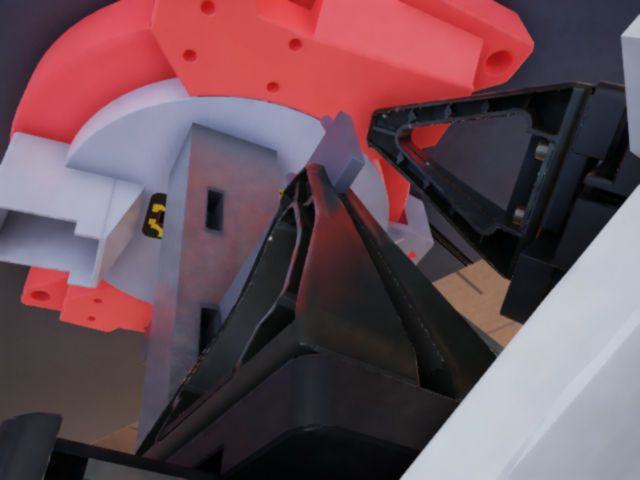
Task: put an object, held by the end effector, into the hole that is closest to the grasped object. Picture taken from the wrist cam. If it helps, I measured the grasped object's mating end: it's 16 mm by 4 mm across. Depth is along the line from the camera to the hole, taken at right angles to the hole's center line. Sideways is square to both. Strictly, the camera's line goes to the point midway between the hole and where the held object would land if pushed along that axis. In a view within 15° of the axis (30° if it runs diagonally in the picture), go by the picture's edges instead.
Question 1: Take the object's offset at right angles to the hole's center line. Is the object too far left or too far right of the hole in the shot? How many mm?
Right, 2 mm

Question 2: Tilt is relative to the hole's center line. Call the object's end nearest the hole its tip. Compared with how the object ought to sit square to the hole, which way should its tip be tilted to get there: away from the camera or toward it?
Away from the camera

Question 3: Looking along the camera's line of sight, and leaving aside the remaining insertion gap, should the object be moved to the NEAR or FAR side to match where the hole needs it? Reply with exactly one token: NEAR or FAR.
NEAR

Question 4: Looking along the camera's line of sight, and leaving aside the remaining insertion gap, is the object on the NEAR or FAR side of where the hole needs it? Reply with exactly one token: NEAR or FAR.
FAR

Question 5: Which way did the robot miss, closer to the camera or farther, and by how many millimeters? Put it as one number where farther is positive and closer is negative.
+4 mm

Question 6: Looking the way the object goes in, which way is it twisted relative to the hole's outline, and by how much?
Clockwise, 4°
